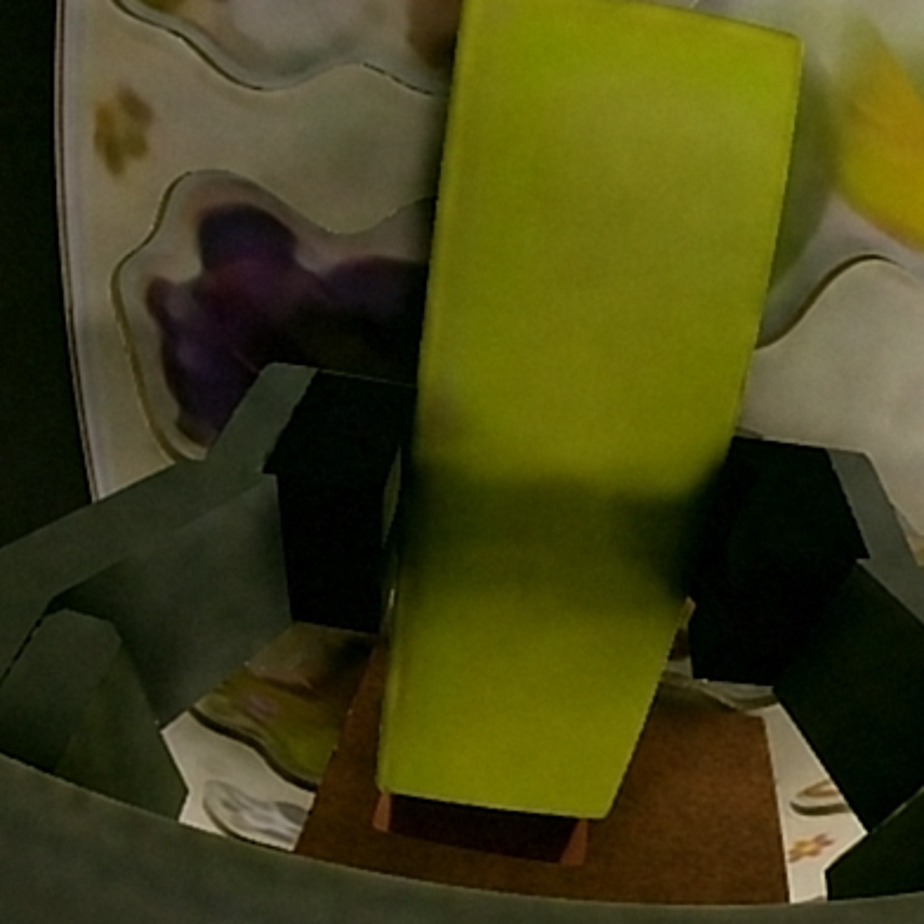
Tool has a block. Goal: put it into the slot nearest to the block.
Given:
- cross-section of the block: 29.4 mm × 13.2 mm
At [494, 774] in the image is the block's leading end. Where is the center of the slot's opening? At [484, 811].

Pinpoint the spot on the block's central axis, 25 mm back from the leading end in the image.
[528, 625]
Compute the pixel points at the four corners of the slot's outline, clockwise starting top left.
[394, 754], [590, 789], [584, 867], [370, 827]
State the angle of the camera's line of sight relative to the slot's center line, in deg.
32
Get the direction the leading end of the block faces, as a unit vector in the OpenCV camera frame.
[-0.12, 0.94, 0.31]
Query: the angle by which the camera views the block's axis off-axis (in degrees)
43
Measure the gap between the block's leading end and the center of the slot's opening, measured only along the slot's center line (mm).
12.0
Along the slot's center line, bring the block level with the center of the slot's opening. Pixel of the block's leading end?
[482, 819]
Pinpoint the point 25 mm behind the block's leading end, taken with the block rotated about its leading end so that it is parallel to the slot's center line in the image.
[524, 644]
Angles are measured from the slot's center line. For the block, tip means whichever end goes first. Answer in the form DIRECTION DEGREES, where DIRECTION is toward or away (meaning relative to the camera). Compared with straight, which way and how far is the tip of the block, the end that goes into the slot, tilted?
toward 8
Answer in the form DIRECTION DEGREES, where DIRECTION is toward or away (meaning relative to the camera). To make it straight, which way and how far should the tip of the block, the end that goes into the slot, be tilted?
away 8
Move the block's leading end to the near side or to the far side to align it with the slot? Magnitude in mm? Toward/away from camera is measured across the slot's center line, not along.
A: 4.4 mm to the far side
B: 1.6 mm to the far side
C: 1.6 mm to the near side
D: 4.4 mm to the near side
B
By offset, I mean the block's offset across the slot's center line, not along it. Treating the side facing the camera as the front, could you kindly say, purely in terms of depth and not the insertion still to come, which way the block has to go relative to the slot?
Toward the back
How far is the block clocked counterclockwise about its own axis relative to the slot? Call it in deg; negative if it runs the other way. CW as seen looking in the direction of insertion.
4
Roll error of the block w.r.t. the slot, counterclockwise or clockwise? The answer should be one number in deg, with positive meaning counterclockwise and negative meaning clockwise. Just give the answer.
4
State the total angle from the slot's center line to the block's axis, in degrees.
8
